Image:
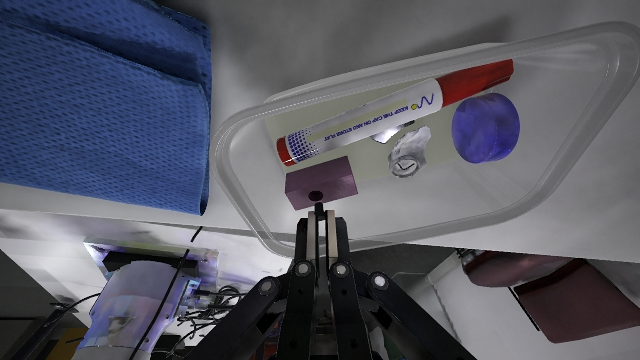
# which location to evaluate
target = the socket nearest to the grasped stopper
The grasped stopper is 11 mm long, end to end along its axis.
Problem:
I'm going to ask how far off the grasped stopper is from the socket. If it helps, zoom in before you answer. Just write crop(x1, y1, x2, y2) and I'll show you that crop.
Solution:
crop(260, 150, 360, 250)
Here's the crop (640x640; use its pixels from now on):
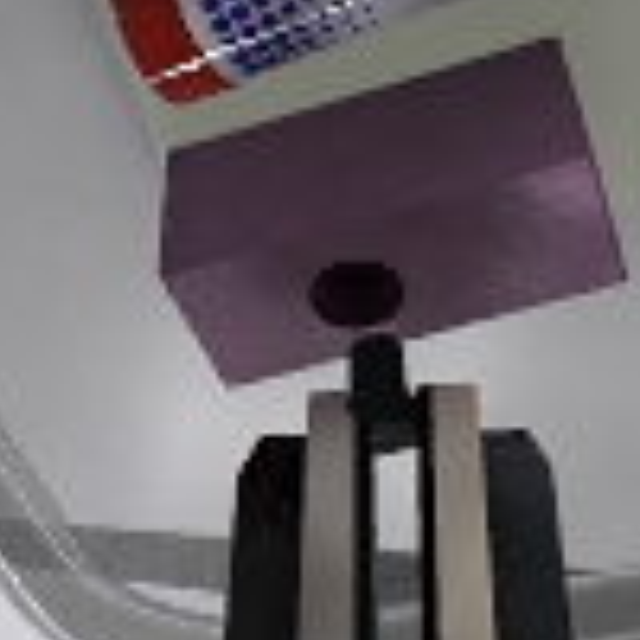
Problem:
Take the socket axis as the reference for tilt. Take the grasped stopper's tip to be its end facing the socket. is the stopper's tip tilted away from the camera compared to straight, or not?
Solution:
no
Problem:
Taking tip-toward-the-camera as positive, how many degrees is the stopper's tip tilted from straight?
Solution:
17 degrees
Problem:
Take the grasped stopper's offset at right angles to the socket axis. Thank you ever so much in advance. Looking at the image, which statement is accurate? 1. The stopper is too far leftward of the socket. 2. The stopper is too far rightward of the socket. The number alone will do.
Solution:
2
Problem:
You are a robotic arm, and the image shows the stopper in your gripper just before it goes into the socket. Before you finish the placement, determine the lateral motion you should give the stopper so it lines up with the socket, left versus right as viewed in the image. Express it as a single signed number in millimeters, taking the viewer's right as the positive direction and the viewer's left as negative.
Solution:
-1.5 mm
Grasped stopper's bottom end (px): (375, 342)
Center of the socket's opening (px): (356, 295)
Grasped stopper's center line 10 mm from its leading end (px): (381, 429)
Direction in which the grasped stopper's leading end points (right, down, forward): [-0.07, -0.84, 0.54]
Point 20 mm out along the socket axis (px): (368, 436)
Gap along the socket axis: 7.4 mm
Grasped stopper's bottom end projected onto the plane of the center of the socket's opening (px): (370, 293)
